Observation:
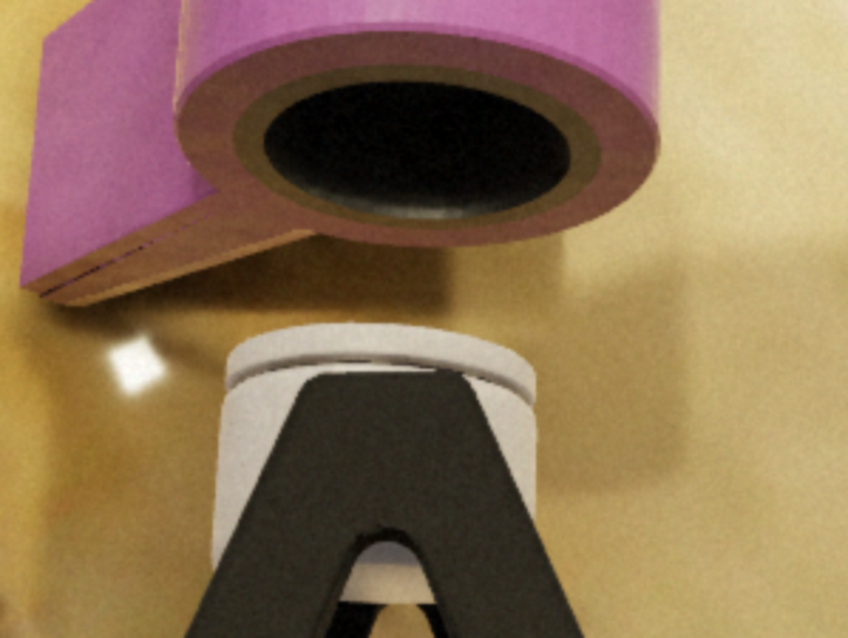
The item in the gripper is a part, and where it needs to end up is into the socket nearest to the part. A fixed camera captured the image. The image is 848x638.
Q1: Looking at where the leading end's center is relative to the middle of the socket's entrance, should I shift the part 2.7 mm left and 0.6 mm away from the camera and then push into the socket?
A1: No. That move goes the wrong way. Shift the part 2.7 mm right and 0.6 mm away from the camera. Then push it straight in.

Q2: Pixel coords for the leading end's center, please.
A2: (382, 371)

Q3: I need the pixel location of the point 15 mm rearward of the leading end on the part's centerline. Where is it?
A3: (375, 519)

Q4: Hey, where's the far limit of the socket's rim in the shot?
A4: (414, 218)

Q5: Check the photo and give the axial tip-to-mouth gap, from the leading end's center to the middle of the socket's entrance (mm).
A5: 23.4

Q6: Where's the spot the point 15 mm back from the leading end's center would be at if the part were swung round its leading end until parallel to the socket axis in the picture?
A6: (375, 519)

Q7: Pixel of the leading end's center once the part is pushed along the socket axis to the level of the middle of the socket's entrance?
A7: (392, 153)

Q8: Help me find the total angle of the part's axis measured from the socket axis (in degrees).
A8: 0
